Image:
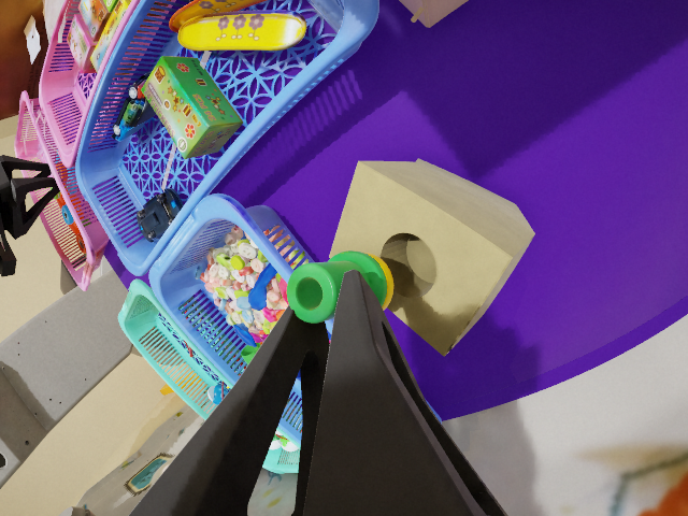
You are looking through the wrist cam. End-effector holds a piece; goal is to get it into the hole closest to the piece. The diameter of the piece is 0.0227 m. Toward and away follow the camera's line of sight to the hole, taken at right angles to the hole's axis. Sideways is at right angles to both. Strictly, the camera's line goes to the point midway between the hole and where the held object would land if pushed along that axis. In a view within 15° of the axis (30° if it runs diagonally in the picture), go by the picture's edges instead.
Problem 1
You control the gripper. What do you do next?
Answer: Swing the piece's tail end 6 deg toward the bottom of the picture and 21 deg further from the camera, pivoting on its leading end. Move the piece 6.7 mm nearer to the camera. Then guide it straight in.
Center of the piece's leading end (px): (363, 285)
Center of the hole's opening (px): (406, 266)
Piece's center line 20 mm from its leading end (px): (332, 290)
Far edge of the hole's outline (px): (383, 276)
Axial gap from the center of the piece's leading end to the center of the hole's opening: 17.9 mm
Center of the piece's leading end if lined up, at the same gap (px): (376, 280)
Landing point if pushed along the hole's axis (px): (393, 271)
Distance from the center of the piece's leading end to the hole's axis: 6.7 mm
